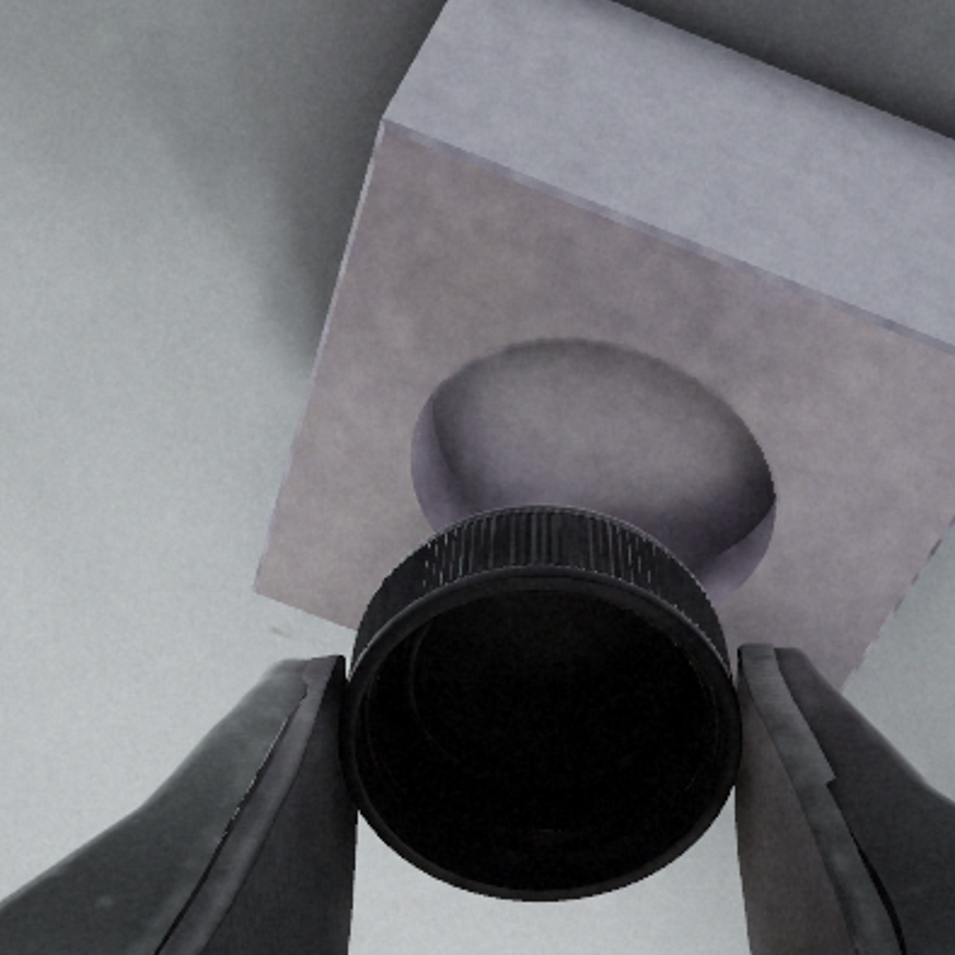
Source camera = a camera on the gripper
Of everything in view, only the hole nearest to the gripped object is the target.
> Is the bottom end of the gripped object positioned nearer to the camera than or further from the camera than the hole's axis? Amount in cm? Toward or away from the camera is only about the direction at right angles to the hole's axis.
0.16 cm further
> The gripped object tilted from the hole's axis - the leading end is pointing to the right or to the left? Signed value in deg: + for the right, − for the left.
-10
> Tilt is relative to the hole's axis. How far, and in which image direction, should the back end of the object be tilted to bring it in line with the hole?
10° to the left
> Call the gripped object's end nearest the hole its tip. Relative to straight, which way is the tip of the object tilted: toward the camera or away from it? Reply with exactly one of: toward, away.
away
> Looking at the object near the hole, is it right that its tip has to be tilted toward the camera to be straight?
Yes
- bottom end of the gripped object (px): [540, 656]
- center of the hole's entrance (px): [589, 491]
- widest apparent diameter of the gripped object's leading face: 363 px
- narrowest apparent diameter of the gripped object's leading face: 302 px
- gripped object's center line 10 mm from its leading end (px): [540, 728]
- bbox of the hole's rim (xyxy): [410, 338, 775, 626]
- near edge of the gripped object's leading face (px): [581, 500]
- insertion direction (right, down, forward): [0.22, -0.68, 0.70]
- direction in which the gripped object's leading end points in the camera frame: [-0.01, -0.52, 0.85]
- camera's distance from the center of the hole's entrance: 16.4 cm
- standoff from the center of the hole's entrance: 1.87 cm
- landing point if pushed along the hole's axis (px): [588, 505]
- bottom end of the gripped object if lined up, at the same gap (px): [541, 642]
